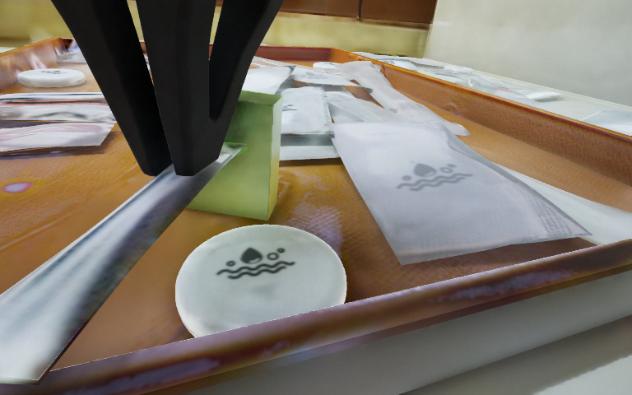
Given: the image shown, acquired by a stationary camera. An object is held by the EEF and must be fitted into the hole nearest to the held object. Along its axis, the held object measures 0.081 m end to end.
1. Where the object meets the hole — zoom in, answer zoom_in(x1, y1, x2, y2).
zoom_in(90, 80, 310, 300)
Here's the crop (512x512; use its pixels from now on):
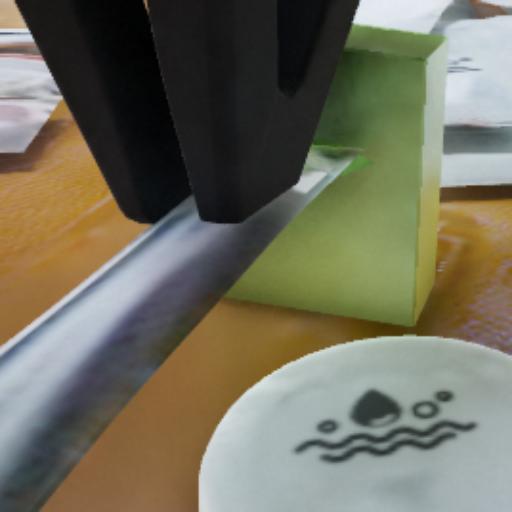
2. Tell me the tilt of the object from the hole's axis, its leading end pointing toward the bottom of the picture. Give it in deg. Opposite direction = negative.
0
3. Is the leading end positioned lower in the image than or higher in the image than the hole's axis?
higher
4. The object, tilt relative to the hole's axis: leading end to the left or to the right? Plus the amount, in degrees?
0°
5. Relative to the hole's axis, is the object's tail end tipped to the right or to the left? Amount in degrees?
0°
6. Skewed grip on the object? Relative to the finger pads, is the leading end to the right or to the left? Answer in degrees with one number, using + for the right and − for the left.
-3
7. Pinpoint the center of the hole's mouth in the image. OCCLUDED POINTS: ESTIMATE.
(310, 157)
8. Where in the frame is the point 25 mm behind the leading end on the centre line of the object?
(223, 219)
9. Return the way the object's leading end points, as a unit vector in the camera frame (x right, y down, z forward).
[0.12, -0.48, 0.87]
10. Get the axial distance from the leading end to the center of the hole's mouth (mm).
0.2 mm
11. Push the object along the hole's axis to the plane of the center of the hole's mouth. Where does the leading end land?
(306, 143)
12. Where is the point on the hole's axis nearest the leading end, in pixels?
(310, 158)
